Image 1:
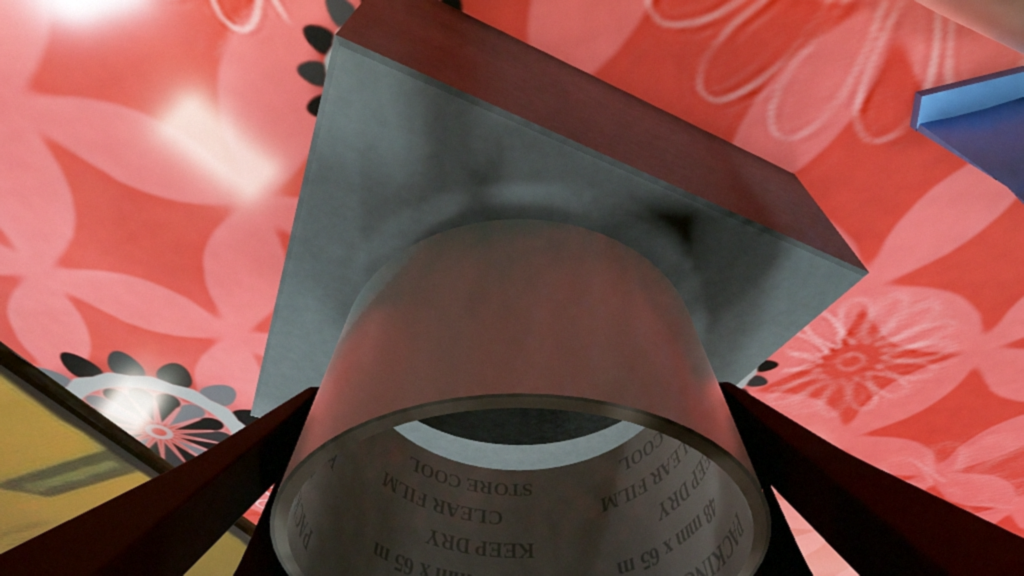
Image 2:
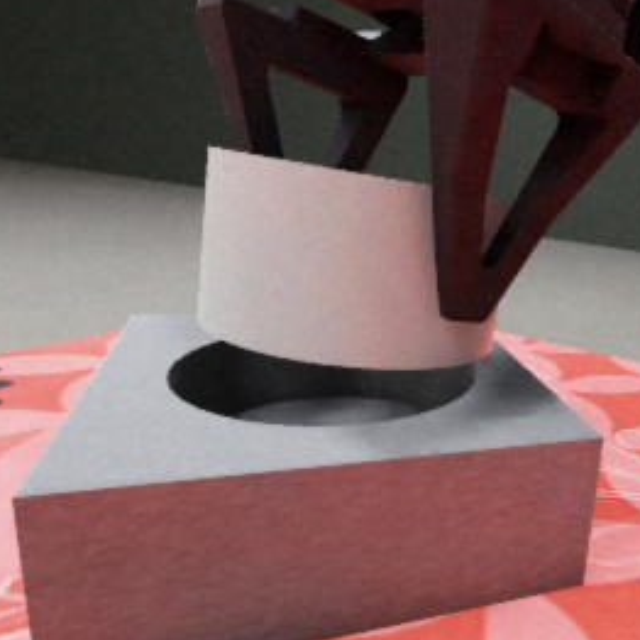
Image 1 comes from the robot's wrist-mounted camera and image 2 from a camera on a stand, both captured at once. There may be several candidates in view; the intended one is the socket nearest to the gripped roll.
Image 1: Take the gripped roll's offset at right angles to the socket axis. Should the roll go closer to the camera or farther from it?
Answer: Farther
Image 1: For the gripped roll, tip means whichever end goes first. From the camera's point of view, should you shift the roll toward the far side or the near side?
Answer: The far side
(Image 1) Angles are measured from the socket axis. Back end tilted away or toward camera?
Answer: toward
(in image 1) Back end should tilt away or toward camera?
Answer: away
